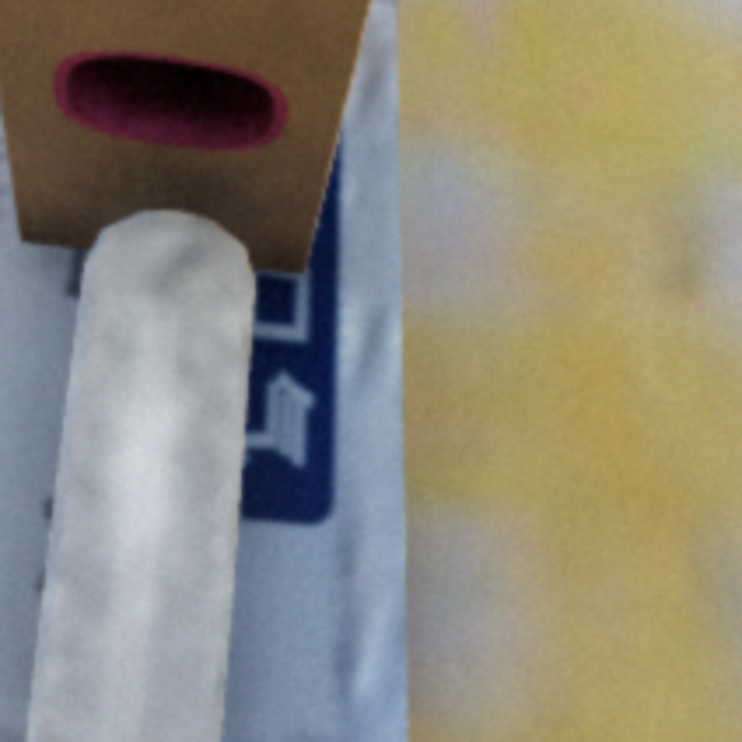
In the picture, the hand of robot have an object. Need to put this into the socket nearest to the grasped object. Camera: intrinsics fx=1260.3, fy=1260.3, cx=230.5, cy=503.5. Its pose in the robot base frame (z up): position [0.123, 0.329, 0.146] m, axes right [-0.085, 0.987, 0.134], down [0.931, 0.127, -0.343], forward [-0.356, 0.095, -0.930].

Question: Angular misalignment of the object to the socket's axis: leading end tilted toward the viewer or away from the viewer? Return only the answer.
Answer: Toward
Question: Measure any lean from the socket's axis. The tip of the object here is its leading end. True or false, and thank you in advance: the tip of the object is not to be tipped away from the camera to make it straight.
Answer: False
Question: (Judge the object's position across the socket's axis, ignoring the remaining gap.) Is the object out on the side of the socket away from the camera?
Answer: Yes
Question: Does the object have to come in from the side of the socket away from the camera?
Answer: Yes
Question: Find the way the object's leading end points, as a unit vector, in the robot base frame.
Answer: [-1.00, 0.01, 0.09]
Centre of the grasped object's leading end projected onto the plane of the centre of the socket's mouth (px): [181, 189]
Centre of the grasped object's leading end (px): [178, 215]
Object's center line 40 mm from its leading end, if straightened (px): [123, 684]
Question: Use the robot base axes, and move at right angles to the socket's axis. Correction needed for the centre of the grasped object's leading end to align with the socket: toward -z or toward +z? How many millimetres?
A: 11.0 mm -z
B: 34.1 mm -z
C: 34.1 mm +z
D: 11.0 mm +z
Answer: D
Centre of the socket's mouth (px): [170, 103]
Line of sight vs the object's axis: 62°
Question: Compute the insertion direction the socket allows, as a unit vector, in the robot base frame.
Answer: [-1.00, 0.00, 0.00]
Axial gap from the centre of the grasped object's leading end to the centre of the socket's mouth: 2.6 mm
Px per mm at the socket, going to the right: 13.2
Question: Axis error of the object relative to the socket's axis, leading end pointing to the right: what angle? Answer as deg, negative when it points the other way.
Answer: 1
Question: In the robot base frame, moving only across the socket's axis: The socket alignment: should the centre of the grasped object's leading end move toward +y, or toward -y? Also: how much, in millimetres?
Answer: -y, 1.9 mm
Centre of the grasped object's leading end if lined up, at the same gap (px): [167, 130]
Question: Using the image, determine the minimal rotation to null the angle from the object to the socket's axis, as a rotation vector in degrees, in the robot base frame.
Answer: [0, -5, 0]
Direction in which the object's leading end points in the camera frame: [0.10, -0.96, 0.28]
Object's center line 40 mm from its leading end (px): [116, 691]
